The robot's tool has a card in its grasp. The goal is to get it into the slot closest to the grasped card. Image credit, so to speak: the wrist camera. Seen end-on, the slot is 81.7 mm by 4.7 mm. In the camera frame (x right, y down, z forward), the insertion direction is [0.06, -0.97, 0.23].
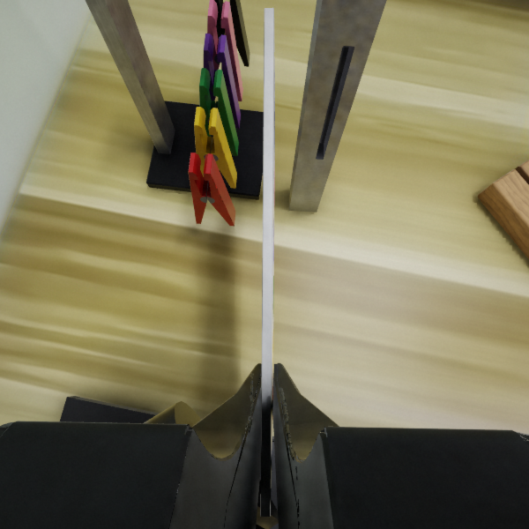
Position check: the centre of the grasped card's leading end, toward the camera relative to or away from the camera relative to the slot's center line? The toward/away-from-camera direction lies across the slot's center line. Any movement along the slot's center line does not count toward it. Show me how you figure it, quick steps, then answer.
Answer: Leading end at (271, 78), slot at (331, 114)
Gap along the axis ≈ 10.7 mm
Pushed straight in, it lands at (272, 56)
Its miss has a component of 57.5 px toward the camera
Scale that way ≈ 1.61 px/mm
Offset = 57.5 / 1.61 = 35.7 mm
Answer: Toward
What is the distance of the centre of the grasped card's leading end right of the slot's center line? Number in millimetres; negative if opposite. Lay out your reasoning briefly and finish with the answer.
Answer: Leading end at (271, 78), slot at (331, 114)
Gap along the axis ≈ 10.7 mm
Pushed straight in, it lands at (272, 56)
Its miss has a component of 60.5 px left
Scale that way ≈ 2.22 px/mm
Offset = 60.5 / 2.22 = 27.3 mm
Answer: -27.3
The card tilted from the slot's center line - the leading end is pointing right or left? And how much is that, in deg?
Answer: Left, 2°
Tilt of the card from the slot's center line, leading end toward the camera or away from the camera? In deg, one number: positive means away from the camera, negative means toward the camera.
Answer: -14
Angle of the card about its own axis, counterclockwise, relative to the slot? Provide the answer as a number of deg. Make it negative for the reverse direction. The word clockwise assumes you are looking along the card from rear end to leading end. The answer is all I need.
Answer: 1
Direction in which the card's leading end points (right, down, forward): [0.01, -1.00, 0.00]
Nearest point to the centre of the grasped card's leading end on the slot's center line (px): (330, 133)
